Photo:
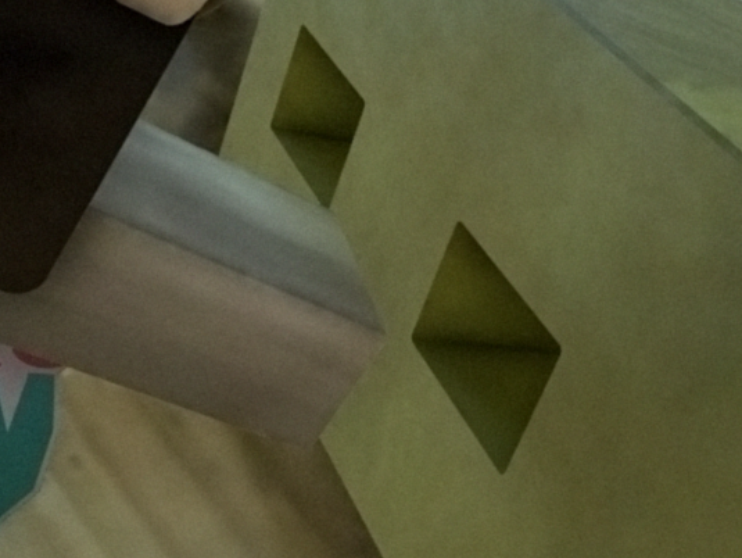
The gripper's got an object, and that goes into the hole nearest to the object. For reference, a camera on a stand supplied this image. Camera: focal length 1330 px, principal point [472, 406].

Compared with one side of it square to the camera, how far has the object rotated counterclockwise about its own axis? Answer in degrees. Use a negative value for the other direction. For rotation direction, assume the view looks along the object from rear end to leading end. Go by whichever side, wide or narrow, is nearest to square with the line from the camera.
-25
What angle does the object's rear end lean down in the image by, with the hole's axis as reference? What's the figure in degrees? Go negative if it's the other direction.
-15
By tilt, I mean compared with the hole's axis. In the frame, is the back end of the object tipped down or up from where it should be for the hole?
up
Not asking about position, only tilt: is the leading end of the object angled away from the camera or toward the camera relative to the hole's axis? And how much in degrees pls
away, 1 deg
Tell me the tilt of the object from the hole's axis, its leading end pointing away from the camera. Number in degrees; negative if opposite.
1
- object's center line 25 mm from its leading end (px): [92, 230]
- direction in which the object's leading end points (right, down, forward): [0.78, 0.32, 0.54]
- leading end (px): [323, 326]
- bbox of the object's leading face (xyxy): [265, 210, 392, 455]
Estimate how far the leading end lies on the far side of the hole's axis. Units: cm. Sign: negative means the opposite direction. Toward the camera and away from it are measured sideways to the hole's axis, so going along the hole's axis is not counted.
0.01
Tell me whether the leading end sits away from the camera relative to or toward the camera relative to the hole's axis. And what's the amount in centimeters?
away, 0.01 cm
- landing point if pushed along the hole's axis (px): [479, 341]
